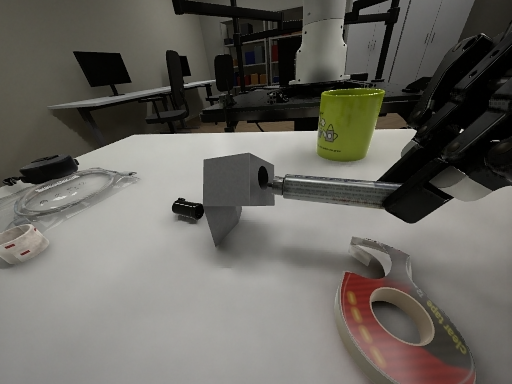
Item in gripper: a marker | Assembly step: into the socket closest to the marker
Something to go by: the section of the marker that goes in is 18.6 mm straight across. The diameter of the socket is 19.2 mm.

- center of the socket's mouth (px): (263,178)
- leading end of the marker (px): (266,184)
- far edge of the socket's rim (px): (268,178)
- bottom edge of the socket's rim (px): (264,190)
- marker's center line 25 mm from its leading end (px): (299,187)
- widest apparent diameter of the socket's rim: 25 px
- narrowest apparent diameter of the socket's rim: 10 px
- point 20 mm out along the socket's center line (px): (288,176)
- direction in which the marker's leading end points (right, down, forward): [-0.97, -0.10, 0.22]
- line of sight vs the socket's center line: 65°
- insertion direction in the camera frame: [-0.89, 0.03, 0.46]
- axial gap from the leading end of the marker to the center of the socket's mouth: 3 mm
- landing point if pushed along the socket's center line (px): (262,184)
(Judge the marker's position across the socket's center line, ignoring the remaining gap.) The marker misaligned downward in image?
Yes
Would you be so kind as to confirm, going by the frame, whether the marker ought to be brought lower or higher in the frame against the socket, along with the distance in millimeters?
Higher, 5 mm
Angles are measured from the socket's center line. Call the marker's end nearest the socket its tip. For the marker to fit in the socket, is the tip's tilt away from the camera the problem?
No
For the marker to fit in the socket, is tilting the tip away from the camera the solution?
Yes
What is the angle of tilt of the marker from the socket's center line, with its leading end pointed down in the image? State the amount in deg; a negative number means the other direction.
-9
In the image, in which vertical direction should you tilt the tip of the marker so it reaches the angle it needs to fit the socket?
Down
